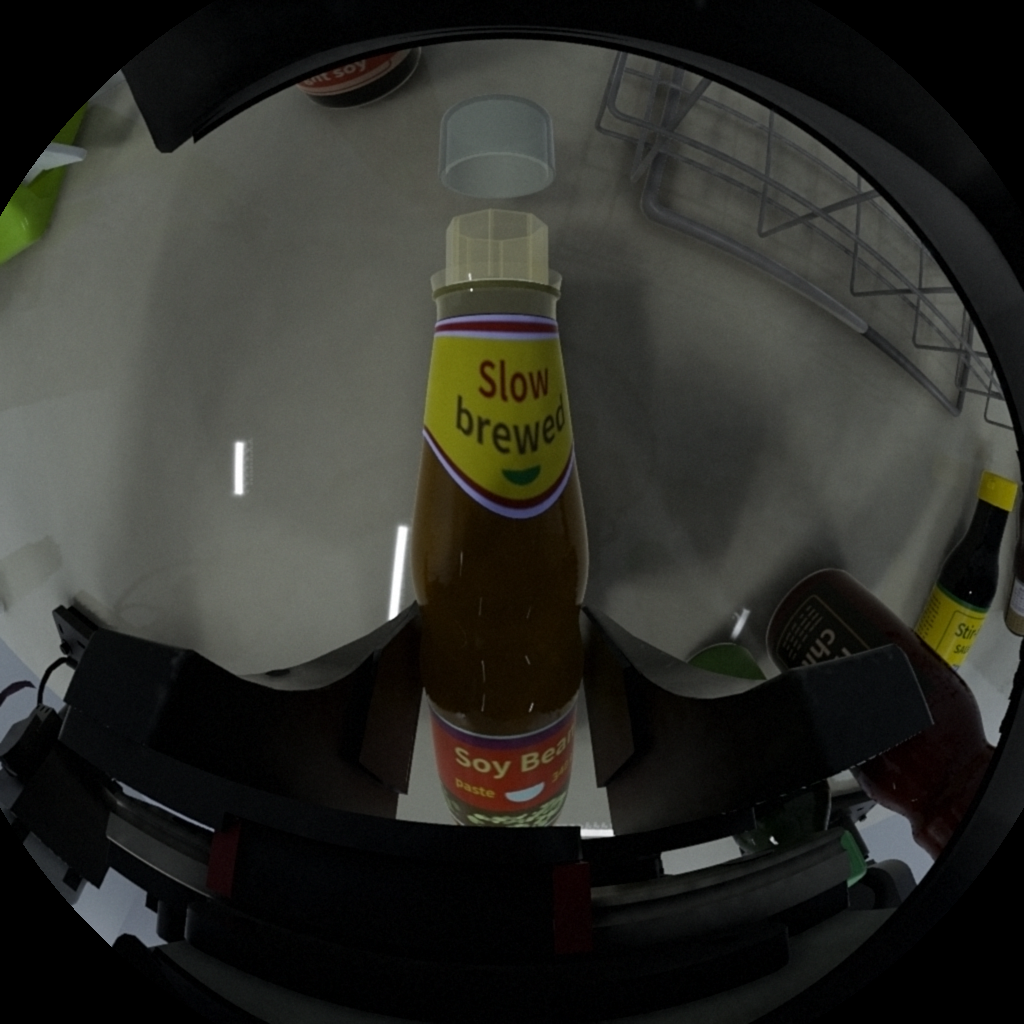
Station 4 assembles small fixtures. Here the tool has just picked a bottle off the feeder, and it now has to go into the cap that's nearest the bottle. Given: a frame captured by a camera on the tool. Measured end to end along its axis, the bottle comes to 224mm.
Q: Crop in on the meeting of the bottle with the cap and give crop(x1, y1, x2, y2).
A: crop(250, 110, 770, 630)
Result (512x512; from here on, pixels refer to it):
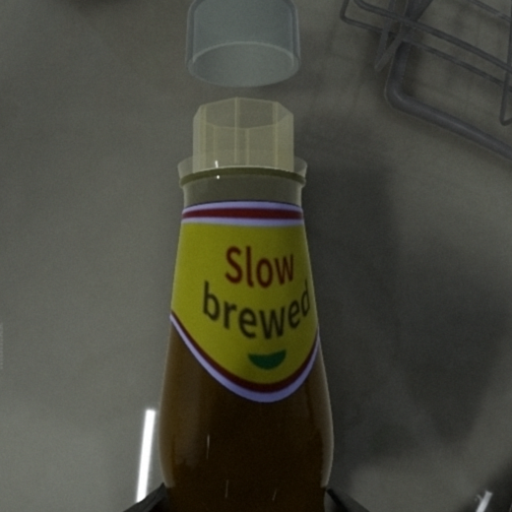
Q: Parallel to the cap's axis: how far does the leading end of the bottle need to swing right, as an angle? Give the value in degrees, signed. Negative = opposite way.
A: -1
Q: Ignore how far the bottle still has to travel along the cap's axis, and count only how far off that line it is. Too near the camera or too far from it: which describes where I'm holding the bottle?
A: Too near the camera.
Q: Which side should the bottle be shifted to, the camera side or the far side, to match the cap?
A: The far side, 2.9 mm.
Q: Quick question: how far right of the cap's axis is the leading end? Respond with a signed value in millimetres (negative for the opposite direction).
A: -0.2
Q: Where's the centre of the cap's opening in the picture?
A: [243, 66]
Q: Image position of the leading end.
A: [242, 115]
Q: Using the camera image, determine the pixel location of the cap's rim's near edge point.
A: [242, 43]
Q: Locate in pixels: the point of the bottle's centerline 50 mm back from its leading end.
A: [243, 295]
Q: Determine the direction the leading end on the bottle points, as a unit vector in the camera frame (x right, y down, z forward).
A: [0.00, -0.94, -0.33]
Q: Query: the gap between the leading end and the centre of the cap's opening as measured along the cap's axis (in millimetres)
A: 17.1 mm
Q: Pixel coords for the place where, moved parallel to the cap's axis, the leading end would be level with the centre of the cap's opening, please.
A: [242, 62]
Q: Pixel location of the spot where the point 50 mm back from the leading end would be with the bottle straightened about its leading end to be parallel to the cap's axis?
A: [245, 294]
